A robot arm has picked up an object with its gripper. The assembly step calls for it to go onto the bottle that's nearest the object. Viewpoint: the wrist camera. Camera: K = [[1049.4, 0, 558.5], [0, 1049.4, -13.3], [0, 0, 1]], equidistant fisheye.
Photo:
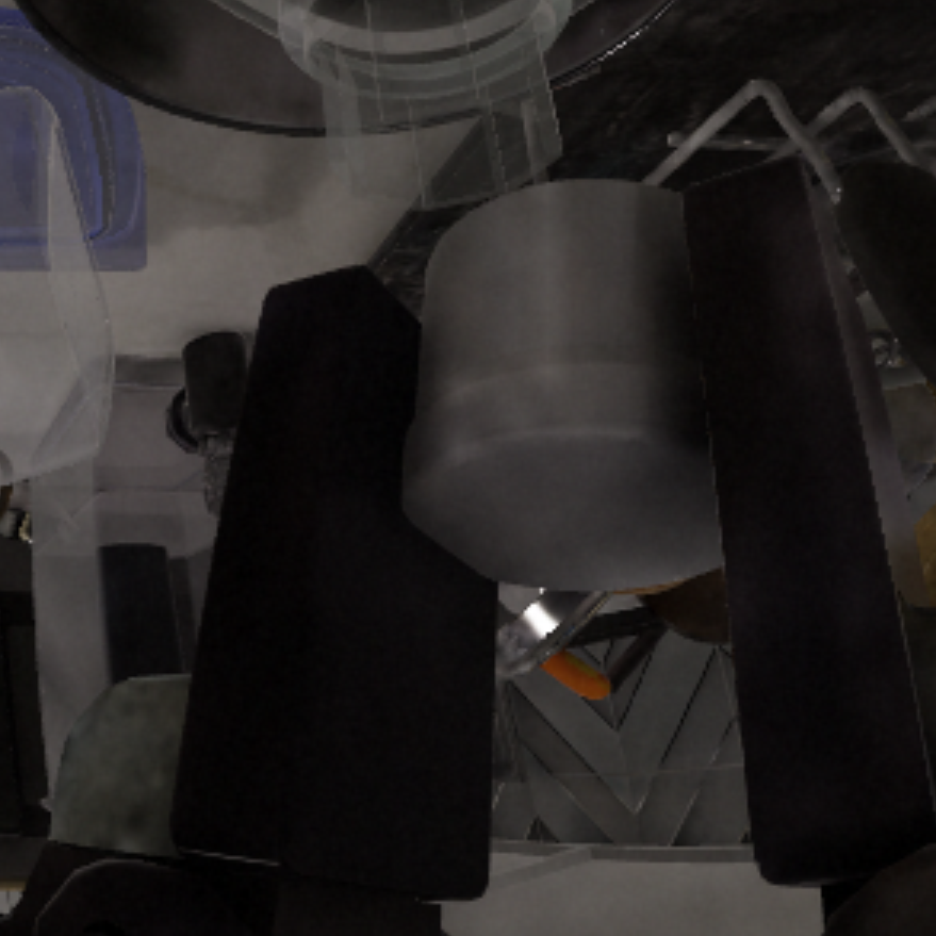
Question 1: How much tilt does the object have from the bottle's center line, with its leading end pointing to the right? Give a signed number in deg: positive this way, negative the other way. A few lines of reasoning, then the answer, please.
Leading end at (589, 287)
10 mm back along its center line: (592, 406)
If it were straight, that would be at (619, 420)
The difference has a component of 26.1 px to the left
At about 15.16 px/mm, that's 26.1 / 15.16 = 1.7 mm
Its tail end leans asin(1.7 / 10) = 10° that way, so its leading end points to the right
So: 10
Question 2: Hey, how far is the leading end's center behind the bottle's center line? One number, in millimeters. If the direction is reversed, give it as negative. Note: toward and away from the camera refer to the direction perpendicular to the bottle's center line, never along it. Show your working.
Leading end at (589, 287), bottle at (449, 159)
Gap along the axis ≈ 11.8 mm
Pushed straight on, it lands at (556, 142)
Its miss has a component of 3.3 px away from the viewer
Scale that way ≈ 5.99 px/mm
Offset = 3.3 / 5.99 = 0.6 mm
So: 0.6
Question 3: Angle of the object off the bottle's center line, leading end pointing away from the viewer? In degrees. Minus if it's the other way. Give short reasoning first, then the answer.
If it were straight, the object would be seen about 71° from end-on
It's seen about 52° from end-on
Its tail end leans 71 - 52 = 19° toward the viewer, so its leading end points away from the viewer
So: 19
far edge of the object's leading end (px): (592, 374)
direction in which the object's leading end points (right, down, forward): [0.00, -0.59, 0.81]
